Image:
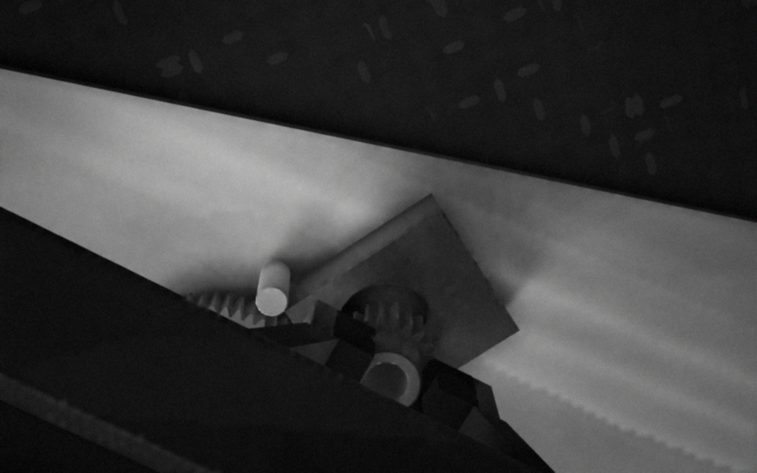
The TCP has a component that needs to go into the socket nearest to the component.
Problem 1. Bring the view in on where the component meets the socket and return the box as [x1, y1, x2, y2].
[300, 220, 530, 450]
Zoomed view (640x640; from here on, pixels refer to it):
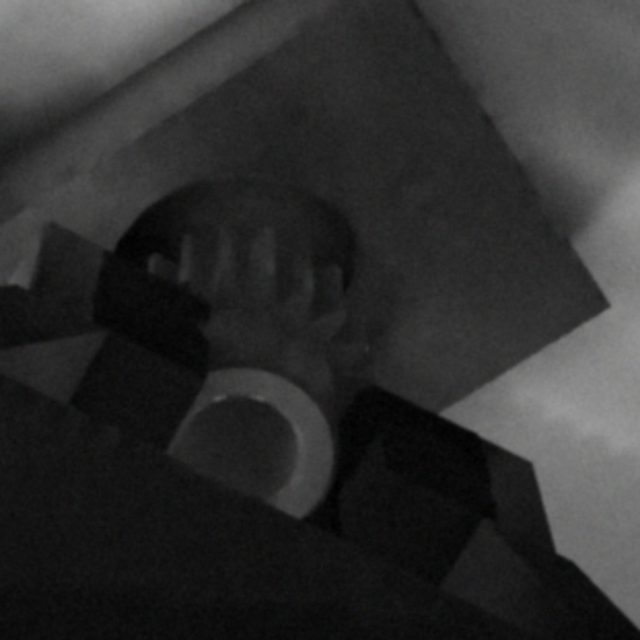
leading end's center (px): (239, 346)
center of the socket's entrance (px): (238, 302)
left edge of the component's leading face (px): (113, 370)
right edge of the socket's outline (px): (372, 272)
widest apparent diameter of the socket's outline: 276 px
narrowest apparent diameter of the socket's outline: 251 px
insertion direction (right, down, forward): [-0.08, -0.29, 0.95]
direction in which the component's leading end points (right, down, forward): [0.01, -0.28, 0.96]
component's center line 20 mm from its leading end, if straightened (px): (263, 454)
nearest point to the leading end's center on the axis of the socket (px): (241, 315)
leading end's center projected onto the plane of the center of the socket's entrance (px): (237, 333)
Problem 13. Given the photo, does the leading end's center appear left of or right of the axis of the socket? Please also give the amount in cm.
left, 0.1 cm
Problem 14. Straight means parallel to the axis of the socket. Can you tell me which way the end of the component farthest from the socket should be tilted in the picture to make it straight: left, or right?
Right
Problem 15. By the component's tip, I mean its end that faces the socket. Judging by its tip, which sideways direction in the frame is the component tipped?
Right
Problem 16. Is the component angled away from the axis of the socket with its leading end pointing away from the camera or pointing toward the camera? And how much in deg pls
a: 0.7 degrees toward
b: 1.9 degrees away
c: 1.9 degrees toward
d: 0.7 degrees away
b
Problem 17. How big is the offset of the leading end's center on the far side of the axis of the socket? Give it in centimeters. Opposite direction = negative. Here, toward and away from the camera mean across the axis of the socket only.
+0.3
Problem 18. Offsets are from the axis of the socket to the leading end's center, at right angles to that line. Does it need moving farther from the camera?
No.
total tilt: 5.6 degrees
